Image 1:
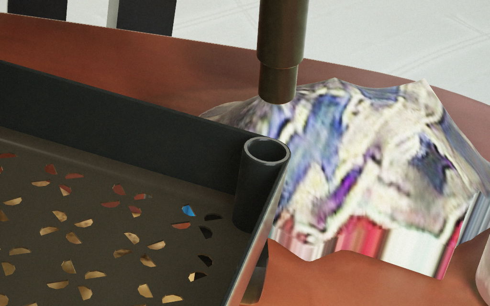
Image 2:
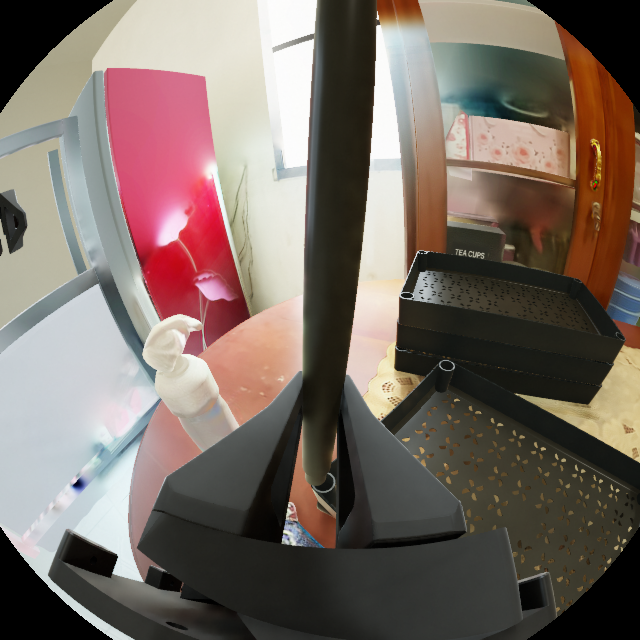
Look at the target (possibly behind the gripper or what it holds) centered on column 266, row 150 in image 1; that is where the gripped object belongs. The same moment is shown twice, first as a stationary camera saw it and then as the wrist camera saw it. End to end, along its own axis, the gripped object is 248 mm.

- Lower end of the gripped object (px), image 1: (276, 94)
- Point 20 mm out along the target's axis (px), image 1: (276, 104)
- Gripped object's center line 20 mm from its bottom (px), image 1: (280, 48)
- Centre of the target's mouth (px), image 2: (323, 482)
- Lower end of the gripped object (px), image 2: (315, 477)
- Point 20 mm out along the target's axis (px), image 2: (320, 471)
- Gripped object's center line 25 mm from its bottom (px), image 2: (317, 459)
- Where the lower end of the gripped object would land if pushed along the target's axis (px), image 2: (318, 488)
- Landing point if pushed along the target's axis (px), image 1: (266, 141)
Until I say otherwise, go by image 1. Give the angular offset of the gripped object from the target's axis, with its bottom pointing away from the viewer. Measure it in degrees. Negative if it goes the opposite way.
6
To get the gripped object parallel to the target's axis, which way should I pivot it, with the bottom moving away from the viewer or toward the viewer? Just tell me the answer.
Toward
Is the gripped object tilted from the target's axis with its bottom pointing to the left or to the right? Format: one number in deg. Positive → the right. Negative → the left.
6
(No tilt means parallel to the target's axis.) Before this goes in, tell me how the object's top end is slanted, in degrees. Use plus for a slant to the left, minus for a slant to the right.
+6°
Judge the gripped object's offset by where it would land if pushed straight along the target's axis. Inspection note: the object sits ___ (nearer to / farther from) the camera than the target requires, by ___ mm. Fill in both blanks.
Farther from, 6 mm
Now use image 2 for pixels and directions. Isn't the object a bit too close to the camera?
Yes
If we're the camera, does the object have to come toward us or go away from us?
away from us
